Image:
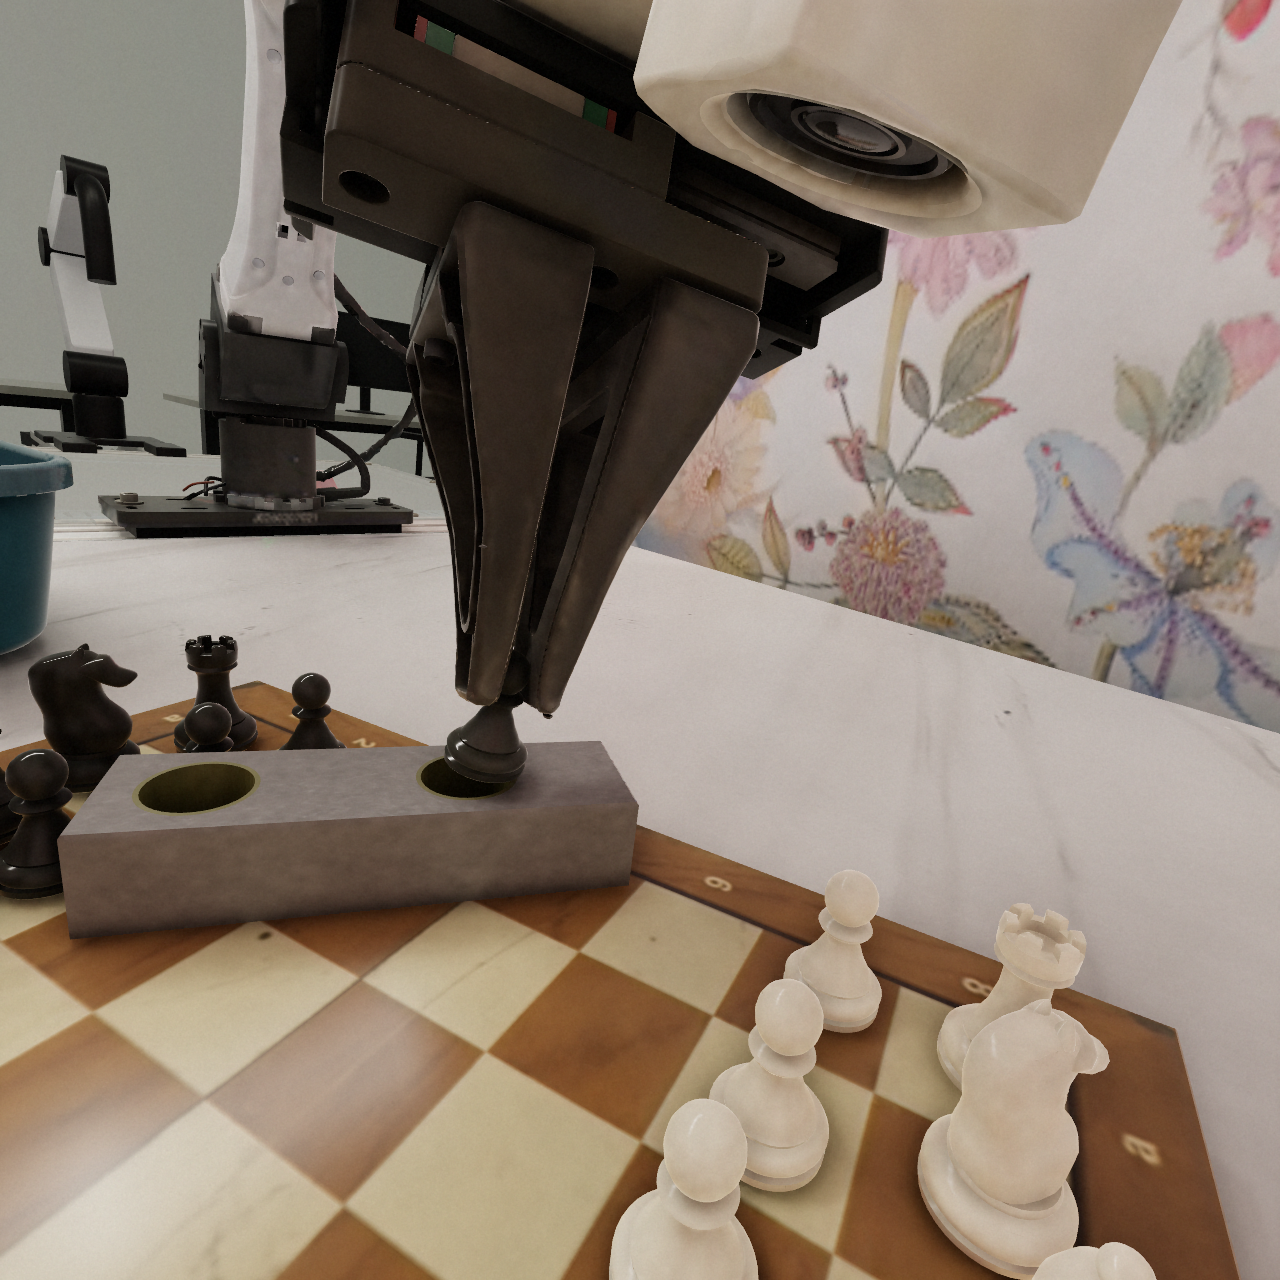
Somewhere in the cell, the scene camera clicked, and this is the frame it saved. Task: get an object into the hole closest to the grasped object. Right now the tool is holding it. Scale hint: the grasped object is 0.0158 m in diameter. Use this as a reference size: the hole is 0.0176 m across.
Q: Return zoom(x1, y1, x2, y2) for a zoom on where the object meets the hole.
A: zoom(410, 600, 630, 820)
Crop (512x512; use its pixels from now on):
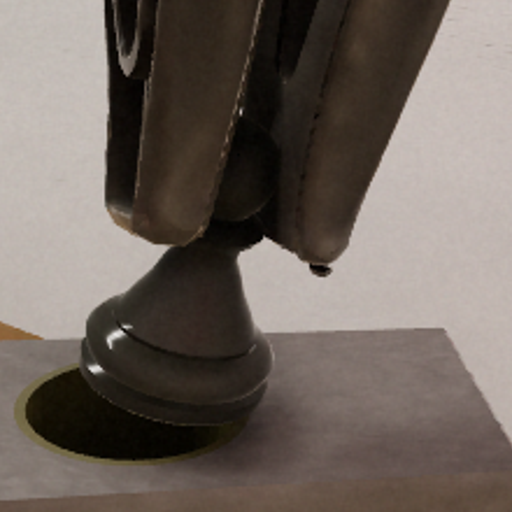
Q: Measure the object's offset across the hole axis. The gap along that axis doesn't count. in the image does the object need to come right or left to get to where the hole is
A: left
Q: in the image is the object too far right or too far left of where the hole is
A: too far right
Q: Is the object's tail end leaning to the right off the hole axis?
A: Yes
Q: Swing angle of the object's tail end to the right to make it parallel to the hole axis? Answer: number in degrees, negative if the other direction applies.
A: -10.4
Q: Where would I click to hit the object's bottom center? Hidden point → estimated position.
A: (171, 378)
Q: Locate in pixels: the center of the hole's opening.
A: (133, 407)
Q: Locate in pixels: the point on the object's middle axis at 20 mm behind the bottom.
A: (229, 163)
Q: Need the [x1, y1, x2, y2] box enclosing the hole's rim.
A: [25, 361, 239, 460]
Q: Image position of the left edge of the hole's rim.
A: (25, 406)
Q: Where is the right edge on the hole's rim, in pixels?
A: (239, 409)
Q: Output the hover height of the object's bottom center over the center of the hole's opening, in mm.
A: 3.0 mm
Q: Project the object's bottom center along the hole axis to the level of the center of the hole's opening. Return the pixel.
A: (169, 410)
